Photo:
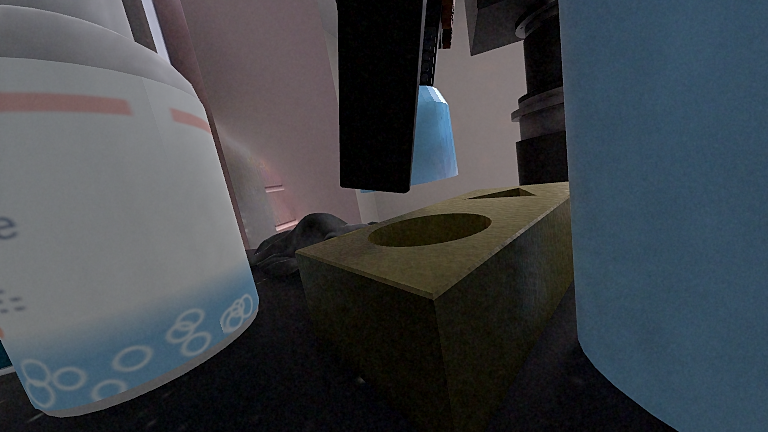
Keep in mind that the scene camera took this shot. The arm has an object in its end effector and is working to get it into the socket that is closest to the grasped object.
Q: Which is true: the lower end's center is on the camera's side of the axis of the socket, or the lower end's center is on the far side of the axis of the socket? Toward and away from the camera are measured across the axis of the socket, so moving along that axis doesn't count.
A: Far side
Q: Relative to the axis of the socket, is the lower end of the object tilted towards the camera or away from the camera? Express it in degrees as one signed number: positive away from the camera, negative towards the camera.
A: 0.5
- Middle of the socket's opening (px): [426, 226]
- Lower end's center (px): [408, 183]
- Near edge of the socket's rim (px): [431, 244]
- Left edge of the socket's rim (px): [368, 235]
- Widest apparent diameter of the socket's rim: 125 px
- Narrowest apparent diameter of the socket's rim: 29 px
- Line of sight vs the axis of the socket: 76.8 degrees
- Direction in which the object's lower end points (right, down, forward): [0.19, 0.97, 0.16]
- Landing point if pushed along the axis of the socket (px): [414, 219]
